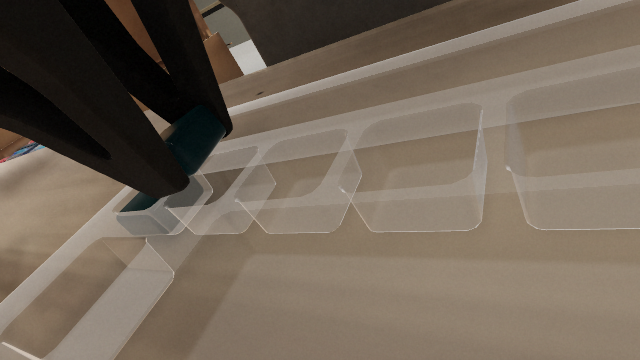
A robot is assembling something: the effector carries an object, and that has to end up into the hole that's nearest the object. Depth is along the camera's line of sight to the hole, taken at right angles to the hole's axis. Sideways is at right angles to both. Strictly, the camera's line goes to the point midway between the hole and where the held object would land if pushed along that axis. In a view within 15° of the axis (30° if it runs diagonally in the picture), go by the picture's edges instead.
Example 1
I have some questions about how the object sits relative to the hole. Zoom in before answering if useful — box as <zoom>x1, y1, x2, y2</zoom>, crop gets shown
<zoom>120, 70, 330, 280</zoom>
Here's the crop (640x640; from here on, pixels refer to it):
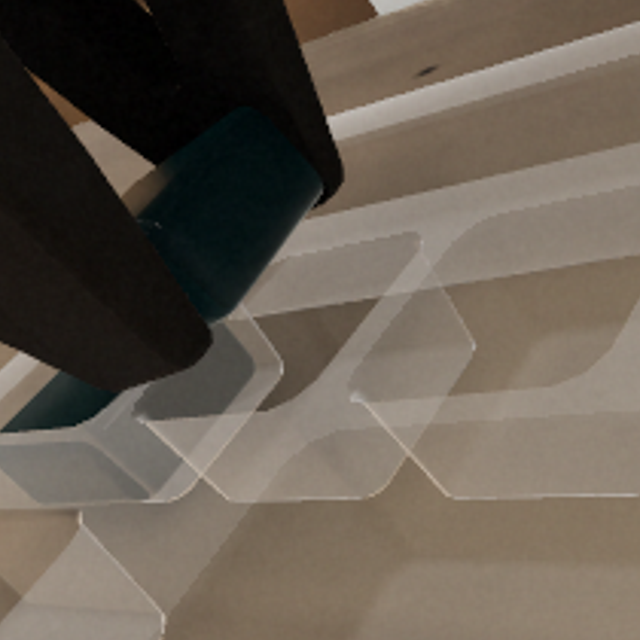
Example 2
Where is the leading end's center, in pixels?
(222, 283)
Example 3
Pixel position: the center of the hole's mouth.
(277, 324)
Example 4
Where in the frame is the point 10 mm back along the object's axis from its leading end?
(133, 199)
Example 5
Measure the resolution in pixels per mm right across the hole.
11.6
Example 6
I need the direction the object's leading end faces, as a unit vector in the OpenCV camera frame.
[0.59, 0.68, 0.44]
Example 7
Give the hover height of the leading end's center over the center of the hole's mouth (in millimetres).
5.1 mm
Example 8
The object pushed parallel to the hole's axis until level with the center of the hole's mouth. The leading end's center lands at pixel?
(257, 327)
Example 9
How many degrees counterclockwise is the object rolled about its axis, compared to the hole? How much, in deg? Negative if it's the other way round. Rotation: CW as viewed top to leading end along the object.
9
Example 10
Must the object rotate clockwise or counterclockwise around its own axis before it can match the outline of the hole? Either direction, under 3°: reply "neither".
Clockwise
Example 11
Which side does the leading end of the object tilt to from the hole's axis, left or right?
Right
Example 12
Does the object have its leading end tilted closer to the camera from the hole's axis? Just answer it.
Yes
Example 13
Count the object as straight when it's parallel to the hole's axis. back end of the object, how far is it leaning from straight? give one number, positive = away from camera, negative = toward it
+7°
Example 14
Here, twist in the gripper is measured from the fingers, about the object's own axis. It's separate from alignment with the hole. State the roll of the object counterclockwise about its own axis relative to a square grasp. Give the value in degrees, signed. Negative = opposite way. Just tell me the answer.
11
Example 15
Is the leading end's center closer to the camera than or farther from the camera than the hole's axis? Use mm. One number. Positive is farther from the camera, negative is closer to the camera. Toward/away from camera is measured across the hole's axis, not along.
2.3
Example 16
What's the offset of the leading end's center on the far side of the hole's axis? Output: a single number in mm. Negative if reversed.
2.3
